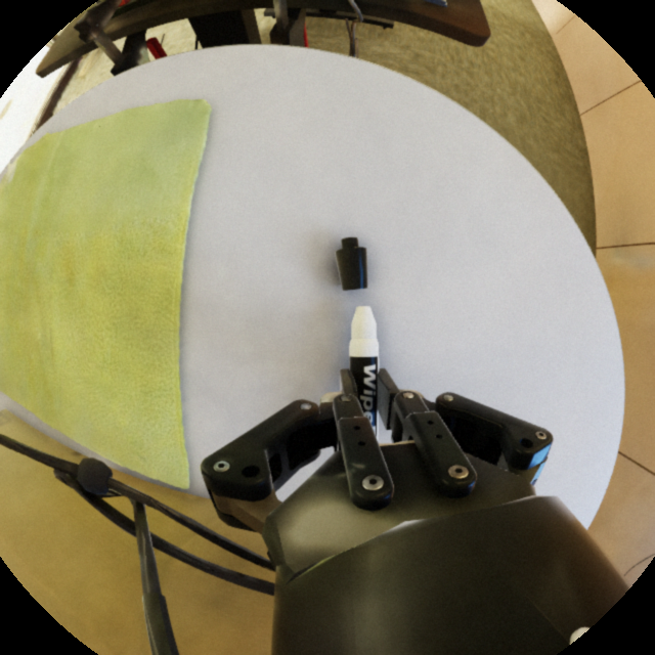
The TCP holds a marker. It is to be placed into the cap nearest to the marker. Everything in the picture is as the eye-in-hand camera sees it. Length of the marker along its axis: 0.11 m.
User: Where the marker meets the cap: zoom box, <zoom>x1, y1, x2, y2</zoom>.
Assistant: <zoom>270, 250, 410, 390</zoom>
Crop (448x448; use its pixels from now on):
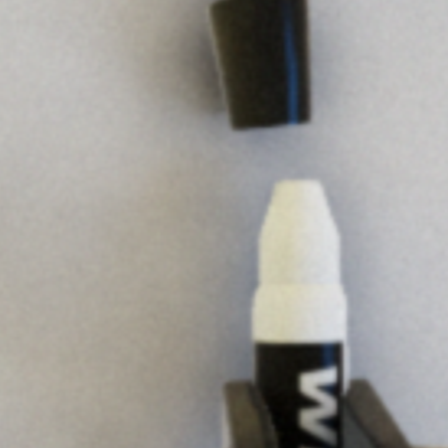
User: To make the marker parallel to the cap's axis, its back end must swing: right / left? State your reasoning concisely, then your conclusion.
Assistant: Leading end at (298,182)
30 mm back along its center line: (299,346)
If it were straight, that would be at (312,341)
The difference has a component of 13.2 px left
At about 5.36 px/mm, that's 13.2 / 5.36 = 2.5 mm
Its back end leans asin(2.5 / 30) = 5° that way, so its leading end points right
Answer: right
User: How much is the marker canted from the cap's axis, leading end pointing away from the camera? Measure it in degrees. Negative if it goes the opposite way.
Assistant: 10
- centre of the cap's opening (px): (271,124)
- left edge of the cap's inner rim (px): (231,128)
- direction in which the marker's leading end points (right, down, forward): [-0.01, -1.00, 0.02]
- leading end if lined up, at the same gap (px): (277,184)
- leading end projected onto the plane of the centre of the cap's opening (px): (292,122)
